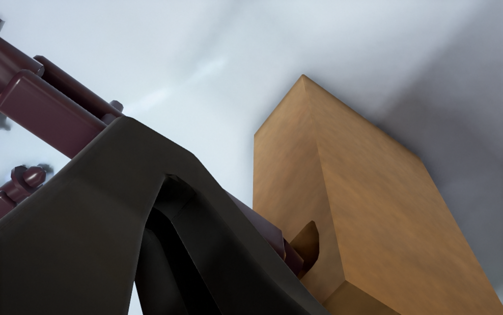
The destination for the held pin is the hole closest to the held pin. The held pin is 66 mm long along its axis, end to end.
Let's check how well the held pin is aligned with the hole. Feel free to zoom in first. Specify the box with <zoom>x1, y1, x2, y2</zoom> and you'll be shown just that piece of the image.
<zoom>210, 165, 360, 315</zoom>
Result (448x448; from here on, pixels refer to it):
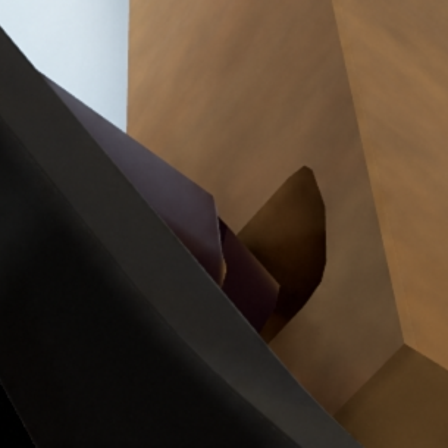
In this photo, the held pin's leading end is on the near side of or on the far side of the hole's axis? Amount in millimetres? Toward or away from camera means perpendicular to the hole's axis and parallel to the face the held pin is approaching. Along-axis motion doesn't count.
Near side, 1.6 mm
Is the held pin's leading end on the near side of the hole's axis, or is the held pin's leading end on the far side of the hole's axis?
Near side
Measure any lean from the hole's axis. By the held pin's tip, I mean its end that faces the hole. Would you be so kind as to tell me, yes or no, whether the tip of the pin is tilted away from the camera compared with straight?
Yes
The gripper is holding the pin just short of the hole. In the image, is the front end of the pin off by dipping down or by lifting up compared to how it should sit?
down
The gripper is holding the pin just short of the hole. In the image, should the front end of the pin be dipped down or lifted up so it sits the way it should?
up
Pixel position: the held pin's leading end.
(245, 316)
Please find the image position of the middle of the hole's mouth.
(267, 268)
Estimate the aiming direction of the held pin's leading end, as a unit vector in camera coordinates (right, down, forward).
[0.76, 0.57, 0.32]
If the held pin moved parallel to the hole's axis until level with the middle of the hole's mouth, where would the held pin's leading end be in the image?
(250, 319)
